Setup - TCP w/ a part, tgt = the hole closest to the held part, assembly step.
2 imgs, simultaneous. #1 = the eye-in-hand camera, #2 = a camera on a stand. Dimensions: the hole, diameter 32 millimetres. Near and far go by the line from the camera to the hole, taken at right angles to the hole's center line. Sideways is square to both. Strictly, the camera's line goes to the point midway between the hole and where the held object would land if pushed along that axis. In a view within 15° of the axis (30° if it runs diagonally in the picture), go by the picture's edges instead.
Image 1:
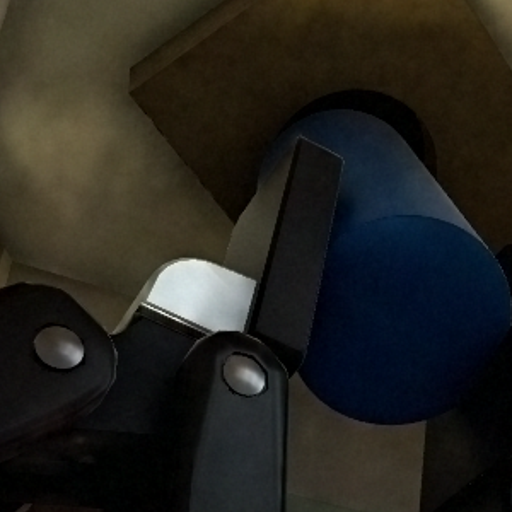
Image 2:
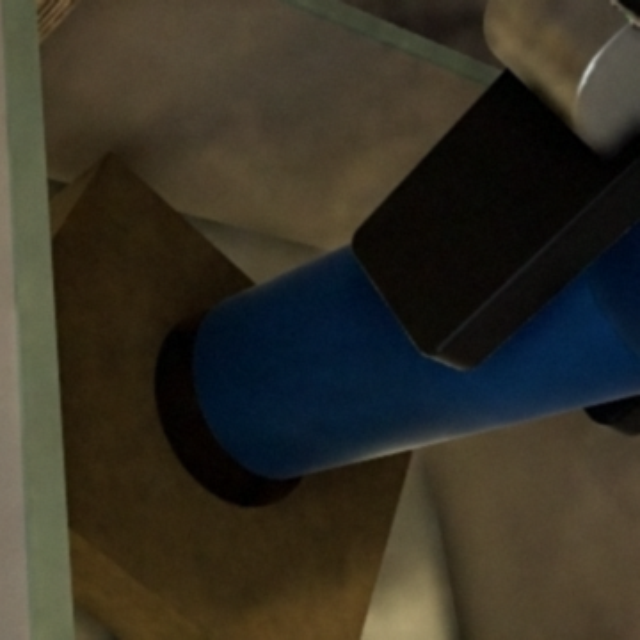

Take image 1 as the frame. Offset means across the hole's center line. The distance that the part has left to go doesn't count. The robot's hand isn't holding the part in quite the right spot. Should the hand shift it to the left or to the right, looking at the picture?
It should shift it to the right.
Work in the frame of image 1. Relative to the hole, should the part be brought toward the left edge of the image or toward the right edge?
It should be brought toward the right edge.
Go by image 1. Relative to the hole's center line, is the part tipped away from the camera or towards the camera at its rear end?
towards
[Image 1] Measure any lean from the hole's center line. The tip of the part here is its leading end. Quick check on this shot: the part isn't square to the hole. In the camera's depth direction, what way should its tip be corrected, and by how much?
Toward the camera, 4°
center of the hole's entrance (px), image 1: (352, 173)
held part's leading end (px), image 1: (338, 188)
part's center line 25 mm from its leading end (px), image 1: (359, 234)
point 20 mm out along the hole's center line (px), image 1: (374, 214)
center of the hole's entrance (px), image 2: (236, 405)
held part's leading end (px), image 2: (263, 385)
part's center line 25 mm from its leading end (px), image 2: (393, 341)
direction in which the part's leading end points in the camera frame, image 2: [-0.58, 0.29, 0.76]
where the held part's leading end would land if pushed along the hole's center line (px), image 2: (247, 392)
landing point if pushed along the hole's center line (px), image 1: (335, 181)
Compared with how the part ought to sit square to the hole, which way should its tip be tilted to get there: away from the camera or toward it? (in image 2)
Away from the camera
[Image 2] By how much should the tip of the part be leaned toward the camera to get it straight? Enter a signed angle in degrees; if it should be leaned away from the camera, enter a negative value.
-2°
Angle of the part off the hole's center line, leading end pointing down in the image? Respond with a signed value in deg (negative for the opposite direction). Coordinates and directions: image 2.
-3
